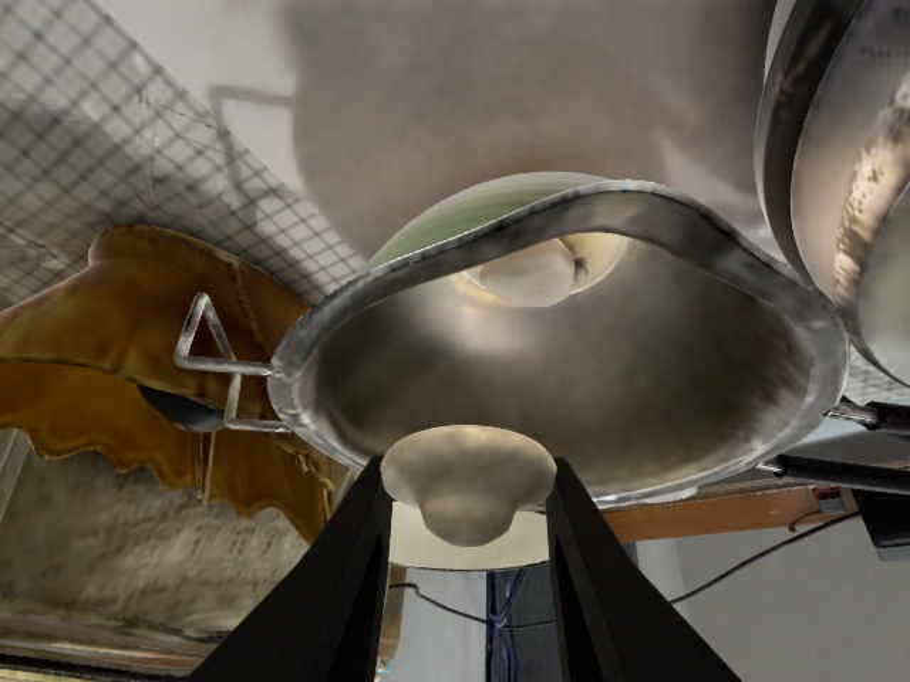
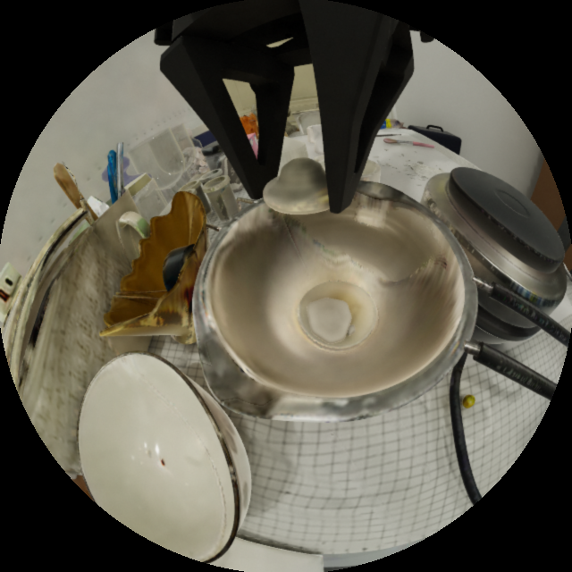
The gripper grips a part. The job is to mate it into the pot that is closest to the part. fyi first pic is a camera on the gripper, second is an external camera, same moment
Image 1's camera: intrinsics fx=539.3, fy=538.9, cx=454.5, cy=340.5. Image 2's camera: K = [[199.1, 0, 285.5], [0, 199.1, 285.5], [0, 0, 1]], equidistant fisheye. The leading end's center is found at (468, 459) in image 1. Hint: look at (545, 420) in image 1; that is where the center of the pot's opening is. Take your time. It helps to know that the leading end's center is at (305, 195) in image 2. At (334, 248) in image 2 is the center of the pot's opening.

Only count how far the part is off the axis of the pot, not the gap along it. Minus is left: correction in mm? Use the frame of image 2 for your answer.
10 mm

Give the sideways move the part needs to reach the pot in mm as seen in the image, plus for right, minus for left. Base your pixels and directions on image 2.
+10 mm

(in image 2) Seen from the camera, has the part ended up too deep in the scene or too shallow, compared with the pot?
Too deep

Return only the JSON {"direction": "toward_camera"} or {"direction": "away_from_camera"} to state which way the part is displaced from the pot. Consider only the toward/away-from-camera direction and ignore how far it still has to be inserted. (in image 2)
{"direction": "away_from_camera"}

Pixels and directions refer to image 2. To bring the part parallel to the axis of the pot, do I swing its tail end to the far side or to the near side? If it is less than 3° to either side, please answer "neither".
neither

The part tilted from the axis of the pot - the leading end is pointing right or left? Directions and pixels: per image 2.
left
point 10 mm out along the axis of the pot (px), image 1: (547, 459)
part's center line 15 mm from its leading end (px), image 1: (467, 532)
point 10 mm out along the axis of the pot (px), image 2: (334, 229)
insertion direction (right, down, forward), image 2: [0.20, 0.58, 0.79]
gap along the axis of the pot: 16 mm
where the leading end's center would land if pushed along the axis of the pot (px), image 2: (309, 223)
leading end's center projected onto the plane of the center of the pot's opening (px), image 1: (470, 394)
